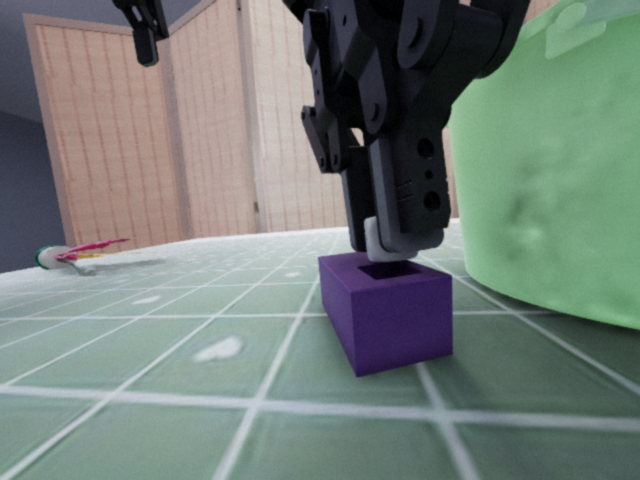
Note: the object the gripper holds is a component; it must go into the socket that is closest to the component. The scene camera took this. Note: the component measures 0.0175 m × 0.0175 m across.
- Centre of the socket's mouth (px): (387, 269)
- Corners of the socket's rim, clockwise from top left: (355, 266), (395, 261), (425, 272), (375, 280)
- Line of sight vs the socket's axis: 73.6°
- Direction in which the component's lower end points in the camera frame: [0.12, 0.99, -0.01]
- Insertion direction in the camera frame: [0.09, 0.99, 0.13]
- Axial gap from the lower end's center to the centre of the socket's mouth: 2.4 mm
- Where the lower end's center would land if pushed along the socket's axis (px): (391, 264)
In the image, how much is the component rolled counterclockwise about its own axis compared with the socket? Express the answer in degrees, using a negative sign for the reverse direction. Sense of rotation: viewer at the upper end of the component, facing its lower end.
-17.3
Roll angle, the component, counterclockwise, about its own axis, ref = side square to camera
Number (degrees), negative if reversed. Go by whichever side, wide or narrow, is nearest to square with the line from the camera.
11.5
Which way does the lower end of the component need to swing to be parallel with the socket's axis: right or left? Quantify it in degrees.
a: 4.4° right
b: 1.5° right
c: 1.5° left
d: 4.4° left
d
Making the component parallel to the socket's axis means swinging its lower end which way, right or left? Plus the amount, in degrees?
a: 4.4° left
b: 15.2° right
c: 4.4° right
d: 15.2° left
a
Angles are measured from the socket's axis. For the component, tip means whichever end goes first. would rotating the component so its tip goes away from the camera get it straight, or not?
yes
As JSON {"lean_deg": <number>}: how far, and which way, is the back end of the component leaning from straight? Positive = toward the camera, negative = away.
{"lean_deg": -7.1}
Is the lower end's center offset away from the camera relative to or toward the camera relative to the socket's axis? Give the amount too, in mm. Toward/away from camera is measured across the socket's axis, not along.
Away, 6.3 mm
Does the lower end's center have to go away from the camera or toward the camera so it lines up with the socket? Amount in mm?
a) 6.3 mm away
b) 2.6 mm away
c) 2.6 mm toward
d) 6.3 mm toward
d
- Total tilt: 8.3°
